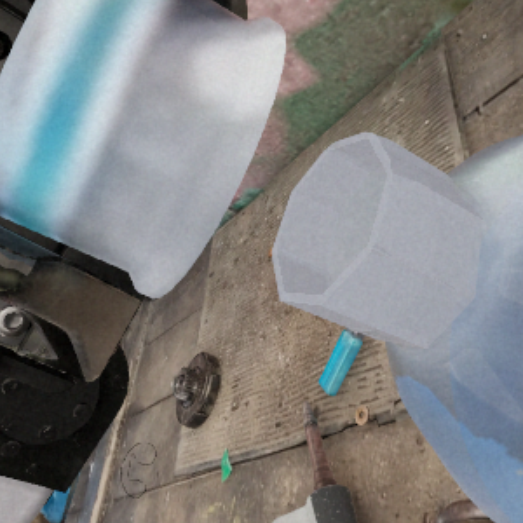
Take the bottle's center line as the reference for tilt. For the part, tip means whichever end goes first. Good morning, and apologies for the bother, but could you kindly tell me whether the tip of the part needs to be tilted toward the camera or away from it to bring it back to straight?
Away
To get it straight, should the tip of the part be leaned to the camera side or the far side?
Lean it 5° to the far side.
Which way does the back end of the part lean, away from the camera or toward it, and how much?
Away from the camera, 5 degrees.
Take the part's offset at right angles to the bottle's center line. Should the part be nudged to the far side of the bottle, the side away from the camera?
Yes
